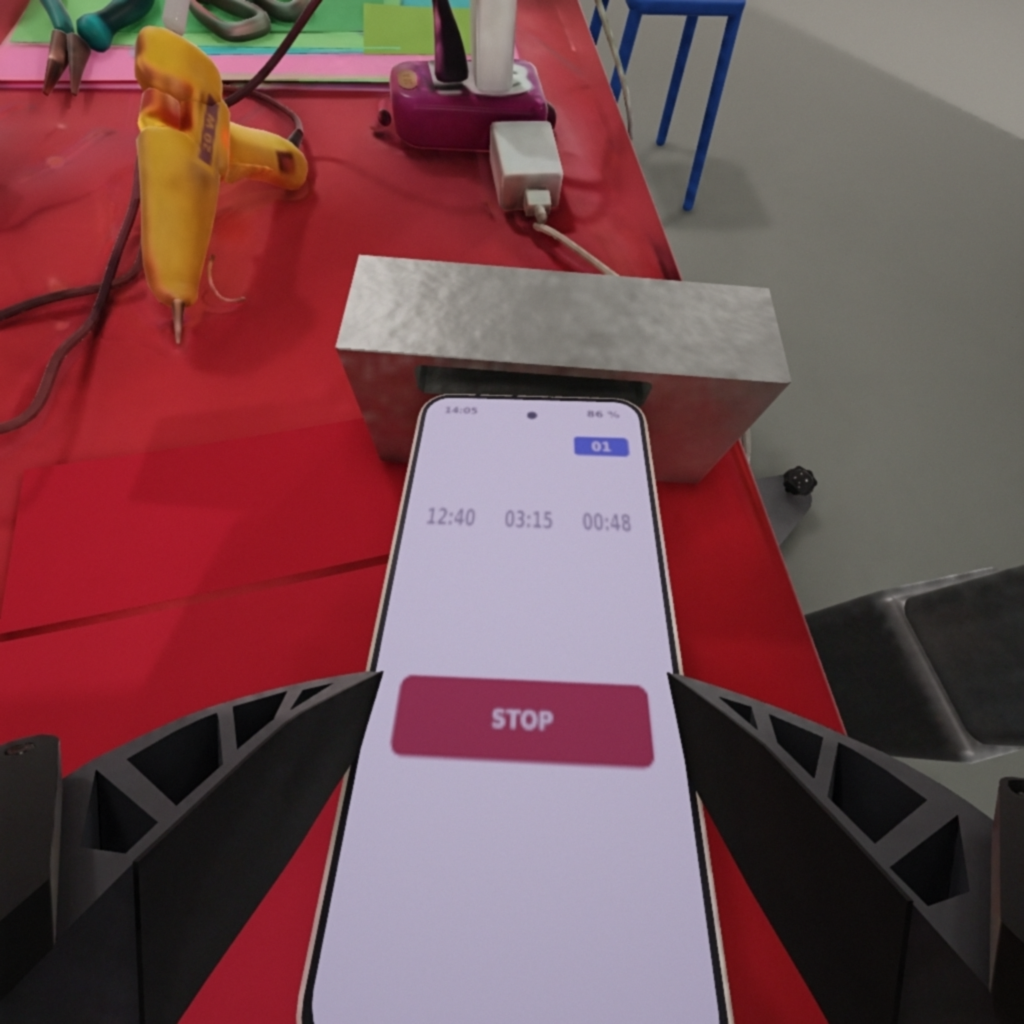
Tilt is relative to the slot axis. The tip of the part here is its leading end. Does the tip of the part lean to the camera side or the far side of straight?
It leans to the far side, by 9°.

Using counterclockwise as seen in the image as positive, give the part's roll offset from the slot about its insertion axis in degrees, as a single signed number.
4

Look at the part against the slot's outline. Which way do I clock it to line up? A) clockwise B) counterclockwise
A

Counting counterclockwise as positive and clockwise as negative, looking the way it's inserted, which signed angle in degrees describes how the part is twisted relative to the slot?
4°

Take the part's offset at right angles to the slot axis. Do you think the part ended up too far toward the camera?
No
